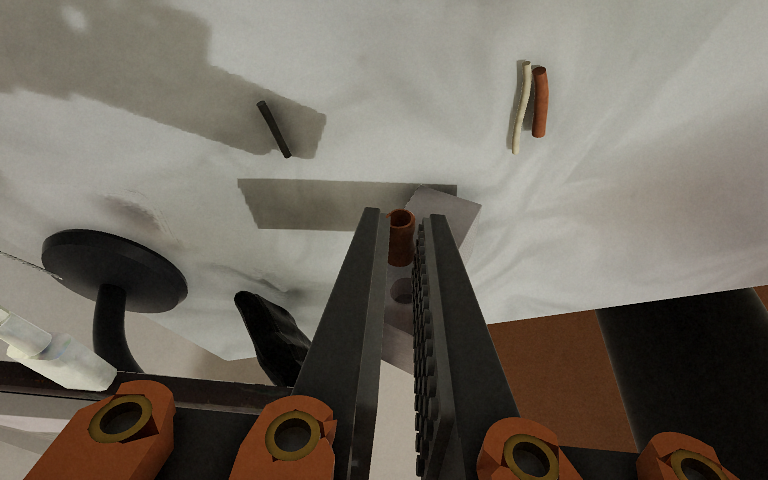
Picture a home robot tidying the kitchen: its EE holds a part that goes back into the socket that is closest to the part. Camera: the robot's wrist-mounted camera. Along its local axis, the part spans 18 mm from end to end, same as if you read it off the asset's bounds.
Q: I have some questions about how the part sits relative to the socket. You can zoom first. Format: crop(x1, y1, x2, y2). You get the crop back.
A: crop(310, 210, 430, 330)
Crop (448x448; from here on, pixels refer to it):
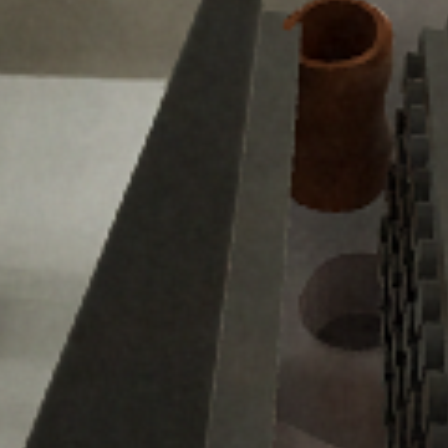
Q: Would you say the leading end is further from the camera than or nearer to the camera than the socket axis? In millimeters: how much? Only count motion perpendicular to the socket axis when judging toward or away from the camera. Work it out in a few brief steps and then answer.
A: Leading end at (338, 179), socket at (360, 300)
Gap along the axis ≈ 15.5 mm
Pushed straight in, it lands at (341, 283)
Its miss has a component of 17.1 px further from the camera
Scale that way ≈ 9.55 px/mm
Offset = 17.1 / 9.55 = 1.8 mm
So: Further, 1.8 mm
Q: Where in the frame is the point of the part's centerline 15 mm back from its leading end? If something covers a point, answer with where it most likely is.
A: (336, 54)
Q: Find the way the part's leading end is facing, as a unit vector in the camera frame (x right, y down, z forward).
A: [0.04, 0.65, 0.76]
